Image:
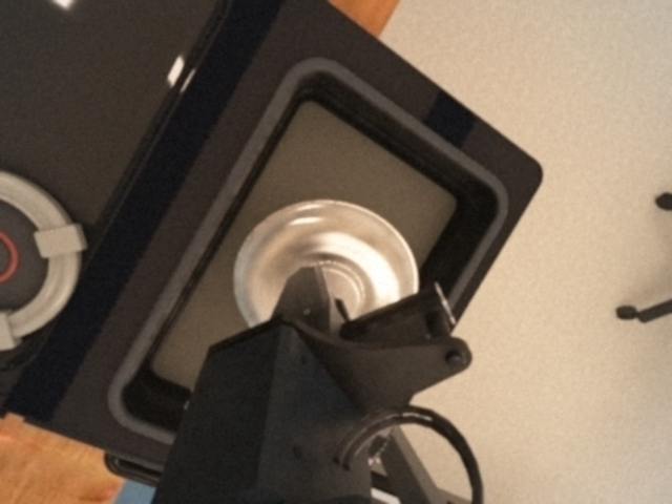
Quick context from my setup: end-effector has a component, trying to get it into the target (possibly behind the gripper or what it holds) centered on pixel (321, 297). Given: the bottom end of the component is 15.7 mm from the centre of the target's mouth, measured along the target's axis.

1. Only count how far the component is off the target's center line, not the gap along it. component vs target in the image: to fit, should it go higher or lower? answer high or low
low
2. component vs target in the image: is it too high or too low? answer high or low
high
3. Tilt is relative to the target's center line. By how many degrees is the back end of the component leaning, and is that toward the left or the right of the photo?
12°, toward the left.
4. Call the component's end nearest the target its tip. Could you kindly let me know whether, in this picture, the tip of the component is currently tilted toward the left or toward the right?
The tip is tilted toward the right.
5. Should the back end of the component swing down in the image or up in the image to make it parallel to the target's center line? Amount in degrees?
14 degrees up
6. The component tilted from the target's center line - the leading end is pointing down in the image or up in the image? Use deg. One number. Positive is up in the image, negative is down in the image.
14
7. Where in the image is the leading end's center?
(325, 288)
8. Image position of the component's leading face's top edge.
(324, 199)
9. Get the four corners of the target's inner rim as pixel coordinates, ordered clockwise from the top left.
(309, 55), (510, 197), (331, 496), (107, 411)
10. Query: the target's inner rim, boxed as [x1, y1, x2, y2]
[107, 55, 510, 496]
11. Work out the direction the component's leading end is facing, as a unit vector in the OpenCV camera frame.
[0.02, -0.40, 0.91]
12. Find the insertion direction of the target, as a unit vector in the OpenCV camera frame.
[-0.20, -0.16, 0.97]
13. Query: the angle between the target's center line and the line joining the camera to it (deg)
19
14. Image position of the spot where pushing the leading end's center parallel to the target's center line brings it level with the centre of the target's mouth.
(320, 281)
